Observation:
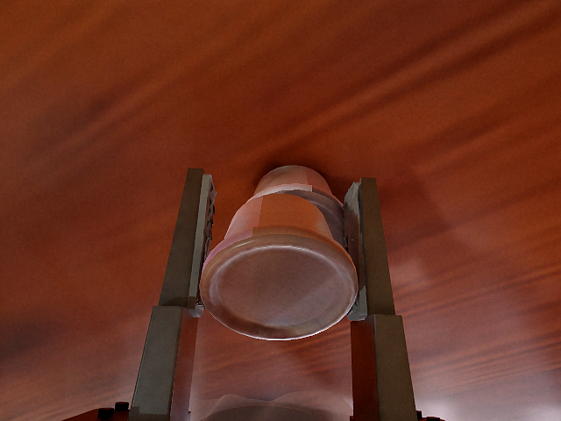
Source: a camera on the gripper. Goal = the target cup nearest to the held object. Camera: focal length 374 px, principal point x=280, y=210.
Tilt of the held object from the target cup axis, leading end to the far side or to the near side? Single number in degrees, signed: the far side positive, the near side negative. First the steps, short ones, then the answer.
If it were straight, the held object would be seen about 41° from end-on
It's seen about 41° from end-on
Its back end leans 41 - 41 = 0°
=> 0
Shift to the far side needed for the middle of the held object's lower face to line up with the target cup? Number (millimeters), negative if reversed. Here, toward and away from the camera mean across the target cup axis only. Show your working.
Leading end at x=278, y=230, target cup at x=293, y=239
Gap along the axis ≈ 8.1 mm
Pushed straight on, it lands at x=279, y=214
Its miss has a component of 25.1 px to the near side
Scale that way ≈ 2.23 px/mm
Offset = 25.1 / 2.23 = 11.3 mm
=> 11.3
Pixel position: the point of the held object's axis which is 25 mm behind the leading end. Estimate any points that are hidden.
x=278, y=294
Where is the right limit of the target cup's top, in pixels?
x=352, y=239
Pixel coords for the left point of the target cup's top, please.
x=234, y=239
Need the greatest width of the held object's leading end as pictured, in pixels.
96 px
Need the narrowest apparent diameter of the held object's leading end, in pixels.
73 px
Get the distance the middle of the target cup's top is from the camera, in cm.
13.1 cm
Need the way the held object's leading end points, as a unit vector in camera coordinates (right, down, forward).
[0.00, -0.61, 0.79]
